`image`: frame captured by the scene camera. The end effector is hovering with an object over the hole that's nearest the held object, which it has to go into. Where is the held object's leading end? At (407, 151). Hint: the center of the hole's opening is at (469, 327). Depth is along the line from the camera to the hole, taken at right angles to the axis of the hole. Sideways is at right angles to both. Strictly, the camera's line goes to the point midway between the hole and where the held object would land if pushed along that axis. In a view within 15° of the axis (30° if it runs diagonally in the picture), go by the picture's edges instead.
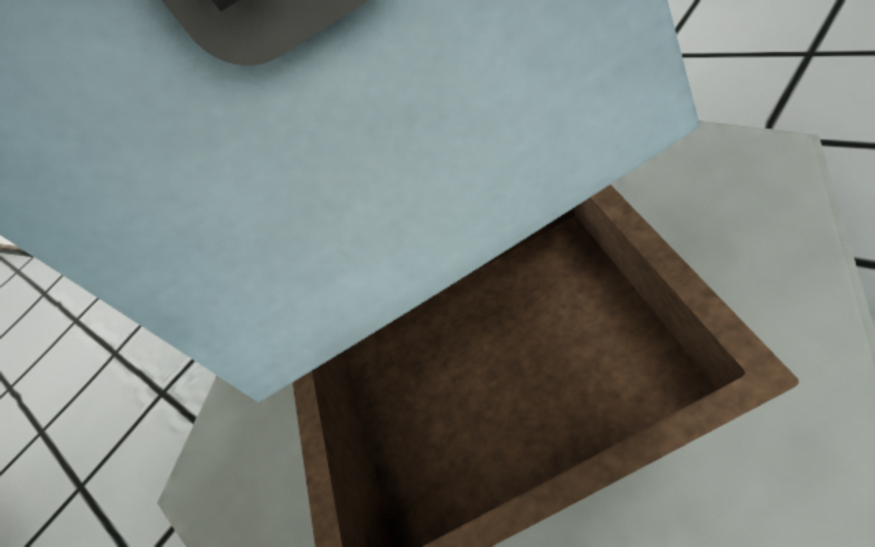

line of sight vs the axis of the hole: 42°
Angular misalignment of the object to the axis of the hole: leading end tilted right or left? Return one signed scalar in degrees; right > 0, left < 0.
+4
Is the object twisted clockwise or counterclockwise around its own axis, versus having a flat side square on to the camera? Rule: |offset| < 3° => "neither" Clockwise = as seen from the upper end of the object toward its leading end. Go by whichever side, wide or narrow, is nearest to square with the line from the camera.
clockwise
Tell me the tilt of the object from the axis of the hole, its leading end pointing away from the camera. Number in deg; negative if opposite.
0
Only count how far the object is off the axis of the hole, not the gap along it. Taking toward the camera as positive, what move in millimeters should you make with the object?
10.6 mm
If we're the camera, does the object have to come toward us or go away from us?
toward us
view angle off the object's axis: 59°
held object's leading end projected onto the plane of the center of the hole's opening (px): (482, 276)
